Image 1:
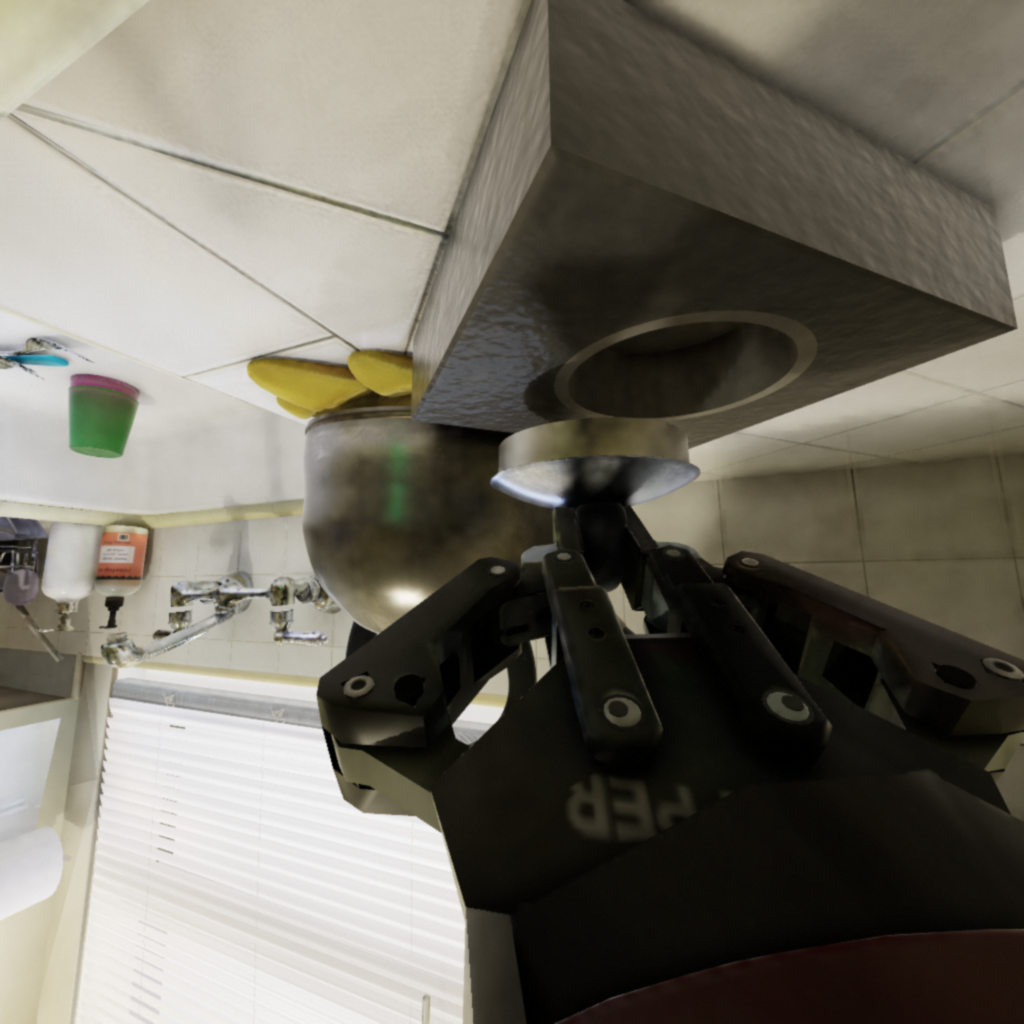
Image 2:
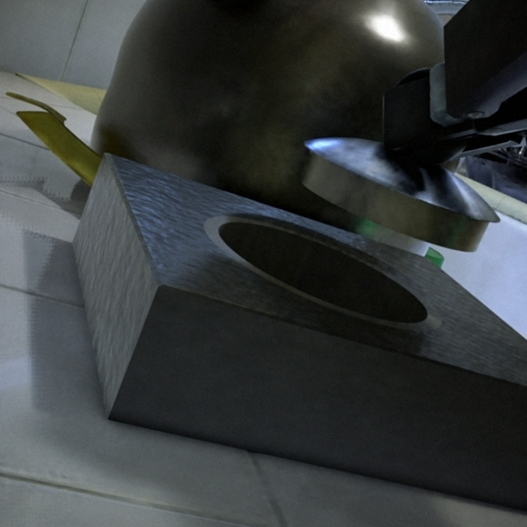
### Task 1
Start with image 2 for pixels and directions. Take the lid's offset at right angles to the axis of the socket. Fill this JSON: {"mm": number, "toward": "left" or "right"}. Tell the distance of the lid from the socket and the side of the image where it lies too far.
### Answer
{"mm": 13, "toward": "right"}
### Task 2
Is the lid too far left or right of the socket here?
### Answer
right
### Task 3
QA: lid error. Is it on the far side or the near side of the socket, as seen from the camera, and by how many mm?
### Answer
Far side, 28 mm
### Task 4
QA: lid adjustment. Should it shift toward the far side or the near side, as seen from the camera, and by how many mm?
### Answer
Near side, 28 mm
